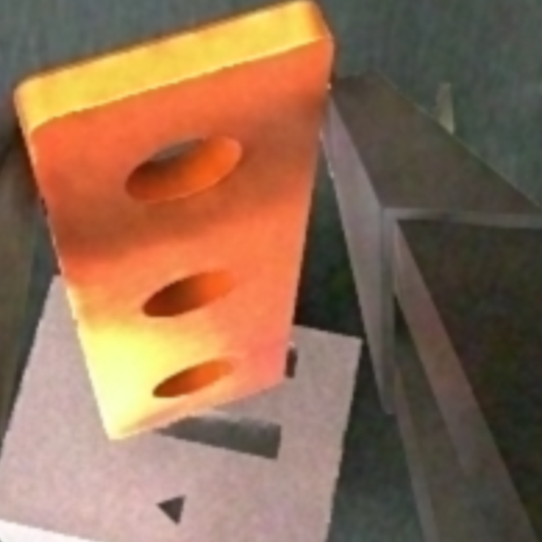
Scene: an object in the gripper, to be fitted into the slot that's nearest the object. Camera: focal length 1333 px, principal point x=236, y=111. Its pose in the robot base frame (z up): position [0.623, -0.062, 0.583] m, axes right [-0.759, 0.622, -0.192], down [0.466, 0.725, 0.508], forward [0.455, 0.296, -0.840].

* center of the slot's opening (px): x=193, y=423
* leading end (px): x=192, y=398
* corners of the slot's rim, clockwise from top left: x=111, y=387, x=284, y=424, x=276, y=460, x=102, y=422
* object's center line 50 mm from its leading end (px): x=188, y=287
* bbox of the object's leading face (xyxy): [102, 354, 282, 442]
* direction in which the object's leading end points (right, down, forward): [-0.02, 0.48, 0.88]
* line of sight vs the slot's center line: 15 degrees
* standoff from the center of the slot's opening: 17 mm
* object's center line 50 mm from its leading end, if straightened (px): x=181, y=288
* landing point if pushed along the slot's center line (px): x=195, y=425
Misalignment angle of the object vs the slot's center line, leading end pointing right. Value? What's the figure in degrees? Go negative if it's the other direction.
-1
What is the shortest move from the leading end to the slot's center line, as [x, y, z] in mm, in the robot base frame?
[0.3, -0.4, -0.2]
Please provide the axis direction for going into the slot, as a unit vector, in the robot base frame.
[0.62, 0.60, -0.50]
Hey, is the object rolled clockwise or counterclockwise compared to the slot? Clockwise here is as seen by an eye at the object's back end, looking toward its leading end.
counterclockwise
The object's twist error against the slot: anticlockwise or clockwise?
The twist error is anticlockwise.
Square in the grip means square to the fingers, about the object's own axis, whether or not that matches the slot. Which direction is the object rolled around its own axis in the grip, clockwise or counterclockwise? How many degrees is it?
counterclockwise, 17 degrees
